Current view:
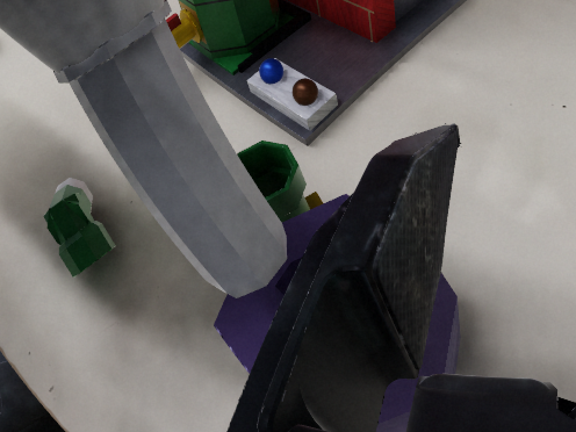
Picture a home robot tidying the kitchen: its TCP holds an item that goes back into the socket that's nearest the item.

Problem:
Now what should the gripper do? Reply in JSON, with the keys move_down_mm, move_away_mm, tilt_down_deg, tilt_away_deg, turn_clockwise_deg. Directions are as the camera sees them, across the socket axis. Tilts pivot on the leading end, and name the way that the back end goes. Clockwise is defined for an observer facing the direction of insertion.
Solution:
{"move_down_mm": -7.5, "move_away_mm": 11.6, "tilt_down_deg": 3, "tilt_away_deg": -4, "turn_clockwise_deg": 0}
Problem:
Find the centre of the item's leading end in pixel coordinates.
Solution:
(252, 263)
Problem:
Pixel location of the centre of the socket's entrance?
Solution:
(308, 284)
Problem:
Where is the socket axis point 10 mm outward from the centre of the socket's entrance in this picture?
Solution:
(290, 264)
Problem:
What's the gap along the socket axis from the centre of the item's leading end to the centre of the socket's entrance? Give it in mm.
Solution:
28 mm
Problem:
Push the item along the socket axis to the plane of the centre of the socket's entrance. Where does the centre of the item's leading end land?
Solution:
(310, 322)
